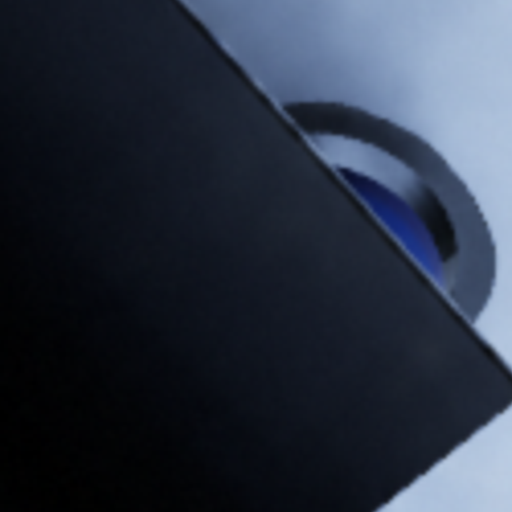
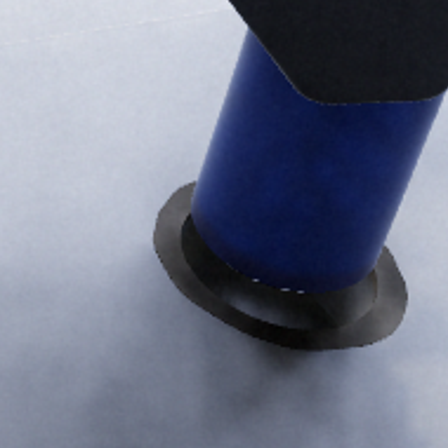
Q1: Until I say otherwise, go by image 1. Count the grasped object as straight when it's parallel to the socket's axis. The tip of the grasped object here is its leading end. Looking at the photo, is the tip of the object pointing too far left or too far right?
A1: It's pointing too far right.

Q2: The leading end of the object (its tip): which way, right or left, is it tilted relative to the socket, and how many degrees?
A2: Right, 2°

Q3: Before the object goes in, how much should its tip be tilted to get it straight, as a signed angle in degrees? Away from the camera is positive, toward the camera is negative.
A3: -3°

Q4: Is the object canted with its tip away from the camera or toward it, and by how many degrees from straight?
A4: Tip away from the camera, 3°
